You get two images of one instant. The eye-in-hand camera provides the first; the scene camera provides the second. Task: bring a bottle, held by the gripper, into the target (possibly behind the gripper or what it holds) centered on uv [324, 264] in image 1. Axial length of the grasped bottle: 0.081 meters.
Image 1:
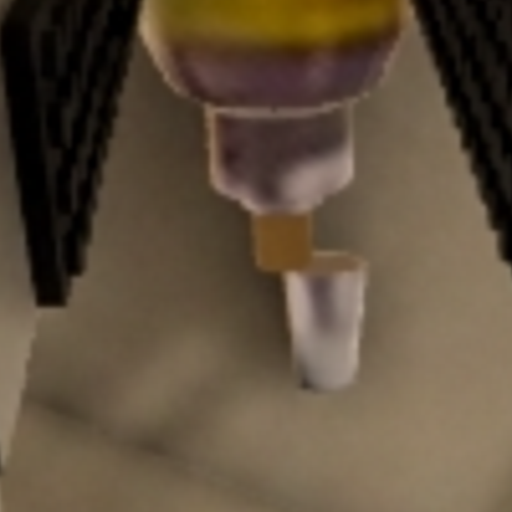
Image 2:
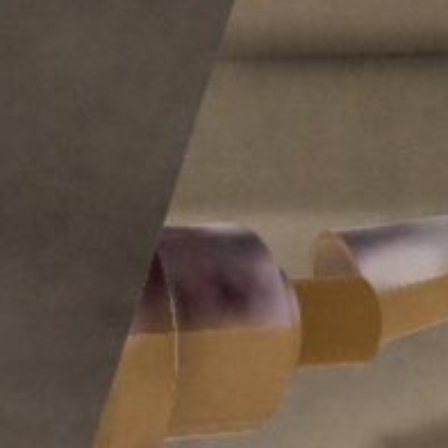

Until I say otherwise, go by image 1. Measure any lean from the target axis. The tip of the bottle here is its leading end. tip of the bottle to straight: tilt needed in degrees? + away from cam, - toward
-10°
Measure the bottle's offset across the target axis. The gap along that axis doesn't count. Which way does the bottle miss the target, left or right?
left
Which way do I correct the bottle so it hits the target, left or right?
right
